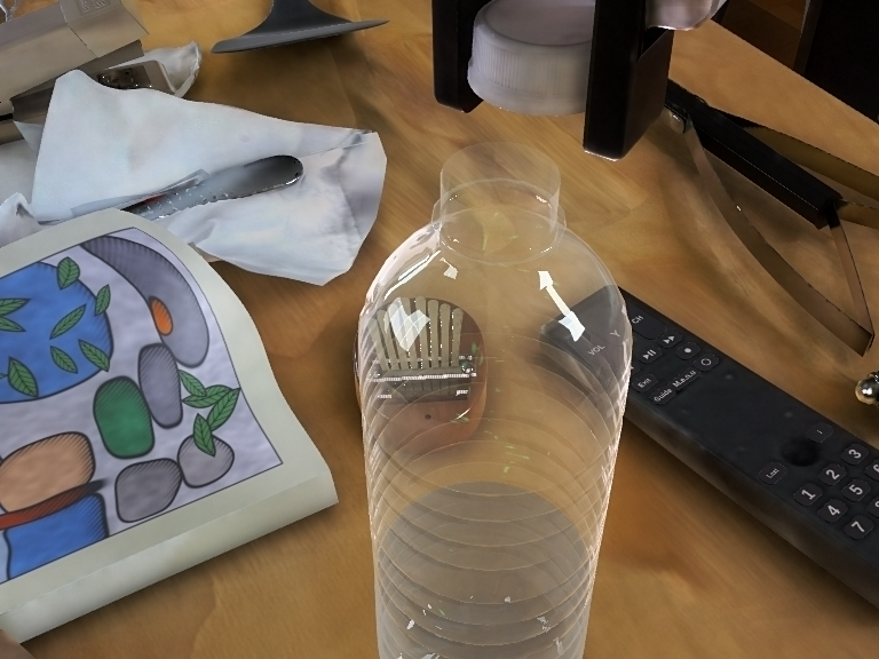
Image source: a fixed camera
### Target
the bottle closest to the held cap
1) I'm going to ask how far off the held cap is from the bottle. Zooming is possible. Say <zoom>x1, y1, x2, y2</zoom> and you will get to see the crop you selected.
<zoom>320, 0, 690, 370</zoom>
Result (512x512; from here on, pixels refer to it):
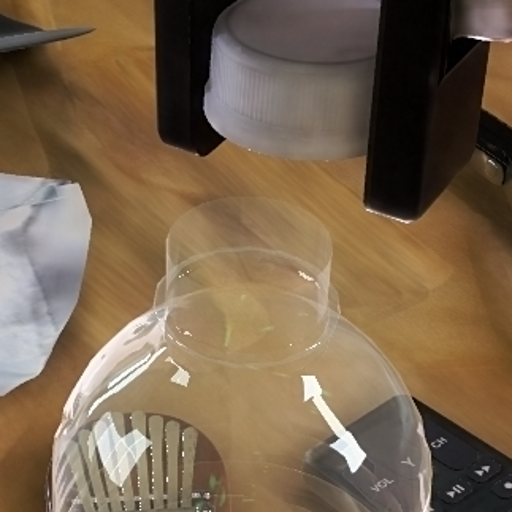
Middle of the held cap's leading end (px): [309, 110]

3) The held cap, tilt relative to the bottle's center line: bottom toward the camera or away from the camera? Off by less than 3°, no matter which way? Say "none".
Toward

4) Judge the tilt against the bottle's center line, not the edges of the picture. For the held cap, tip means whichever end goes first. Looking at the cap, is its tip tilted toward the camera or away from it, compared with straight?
toward

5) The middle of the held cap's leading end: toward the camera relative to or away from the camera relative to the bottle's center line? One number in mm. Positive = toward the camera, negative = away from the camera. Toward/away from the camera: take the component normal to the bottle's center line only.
-3.2
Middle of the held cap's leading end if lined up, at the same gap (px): [255, 120]
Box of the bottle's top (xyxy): [153, 242, 341, 359]
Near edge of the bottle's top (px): [241, 360]
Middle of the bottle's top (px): [246, 298]
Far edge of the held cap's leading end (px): [310, 63]
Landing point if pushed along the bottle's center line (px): [296, 287]
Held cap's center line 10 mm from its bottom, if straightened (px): [314, 42]
